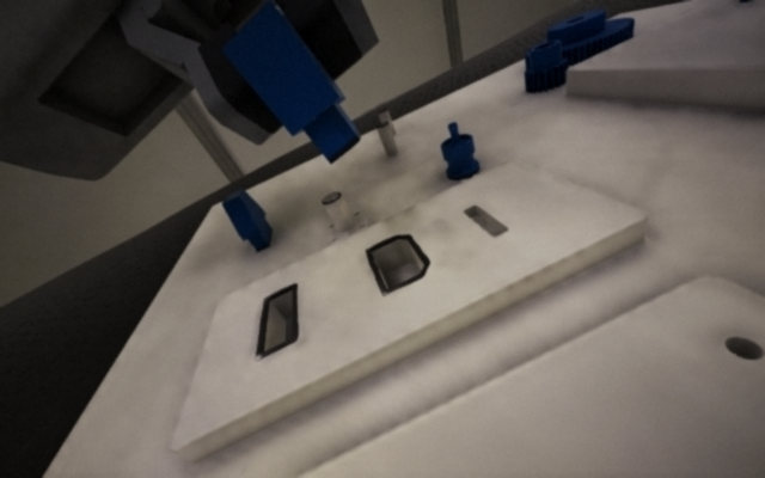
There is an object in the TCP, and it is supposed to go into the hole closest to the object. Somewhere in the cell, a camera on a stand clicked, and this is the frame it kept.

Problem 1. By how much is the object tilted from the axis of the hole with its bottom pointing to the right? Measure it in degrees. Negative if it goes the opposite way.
+14
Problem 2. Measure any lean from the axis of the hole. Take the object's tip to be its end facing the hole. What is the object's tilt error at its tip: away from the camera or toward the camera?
The tip is off by 10° toward the camera.
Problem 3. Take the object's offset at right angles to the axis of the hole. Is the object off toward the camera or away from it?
away
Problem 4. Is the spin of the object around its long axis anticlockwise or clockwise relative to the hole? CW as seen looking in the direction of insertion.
Clockwise
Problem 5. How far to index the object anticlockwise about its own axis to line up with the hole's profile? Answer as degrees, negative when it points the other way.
+8
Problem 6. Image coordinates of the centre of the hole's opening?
x=396, y=259
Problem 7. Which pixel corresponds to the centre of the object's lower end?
x=347, y=147
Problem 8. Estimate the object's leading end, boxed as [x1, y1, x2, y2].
[331, 134, 361, 163]
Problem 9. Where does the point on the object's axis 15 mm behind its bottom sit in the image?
x=303, y=90
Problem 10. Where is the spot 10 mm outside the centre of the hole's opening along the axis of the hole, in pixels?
x=384, y=232
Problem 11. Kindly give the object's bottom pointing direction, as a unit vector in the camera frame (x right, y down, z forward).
[0.59, 0.72, 0.37]
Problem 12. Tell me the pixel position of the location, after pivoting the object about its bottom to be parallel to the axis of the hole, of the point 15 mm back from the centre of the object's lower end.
x=317, y=80
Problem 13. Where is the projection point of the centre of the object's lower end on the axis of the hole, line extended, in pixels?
x=348, y=152
